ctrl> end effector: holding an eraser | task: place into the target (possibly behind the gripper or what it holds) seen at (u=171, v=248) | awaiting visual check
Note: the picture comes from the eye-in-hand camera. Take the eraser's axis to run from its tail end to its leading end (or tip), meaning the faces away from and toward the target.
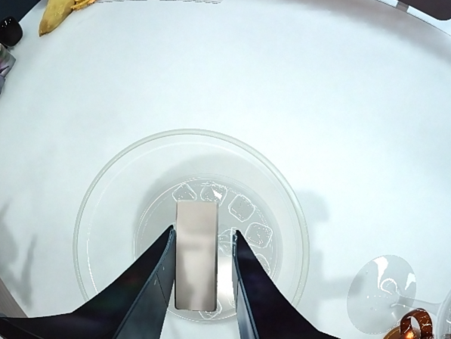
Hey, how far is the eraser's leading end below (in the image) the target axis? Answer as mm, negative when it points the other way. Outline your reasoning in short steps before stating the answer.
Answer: Leading end at [197, 254], target at [171, 248]
Gap along the axis ≈ 16.6 mm
Pushed straight in, it lands at [205, 254]
Its miss has a component of 5.5 px toward the bottom of the picture
Scale that way ≈ 1.77 px/mm
Offset = 5.5 / 1.77 = 3.1 mm
Final answer: 3.1
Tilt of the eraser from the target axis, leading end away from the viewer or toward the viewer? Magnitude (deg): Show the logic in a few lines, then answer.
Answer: Leading end at [197, 254]
10 mm back along its center line: [195, 257]
If it were straight, that would be at [192, 255]
The difference has a component of 3.1 px toward the viewer
At about 2.21 px/mm, that's 3.1 / 2.21 = 1.4 mm
Its tail end leans asin(1.4 / 10) = 8° that way, so its leading end points away from the viewer
Final answer: 8 degrees away
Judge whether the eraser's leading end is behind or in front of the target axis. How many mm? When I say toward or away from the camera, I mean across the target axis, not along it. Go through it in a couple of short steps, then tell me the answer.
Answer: Leading end at [197, 254], target at [171, 248]
Gap along the axis ≈ 16.6 mm
Pushed straight in, it lands at [205, 254]
Its miss has a component of 33.5 px toward the viewer
Scale that way ≈ 1.73 px/mm
Offset = 33.5 / 1.73 = 19.4 mm
Final answer: 19.4 mm in front
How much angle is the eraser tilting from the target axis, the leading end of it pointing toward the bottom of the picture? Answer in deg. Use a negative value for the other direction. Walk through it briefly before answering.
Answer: Leading end at [197, 254]
10 mm back along its center line: [195, 257]
If it were straight, that would be at [192, 255]
The difference has a component of 2.7 px toward the bottom of the picture
At about 2.23 px/mm, that's 2.7 / 2.23 = 1.2 mm
Its tail end leans asin(1.2 / 10) = 7° that way, so its leading end points toward the top of the picture
Final answer: -7
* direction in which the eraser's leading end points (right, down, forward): [-0.02, 0.27, 0.96]
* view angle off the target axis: 20 degrees
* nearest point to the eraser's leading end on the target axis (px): [160, 248]
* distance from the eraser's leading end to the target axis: 19.7 mm
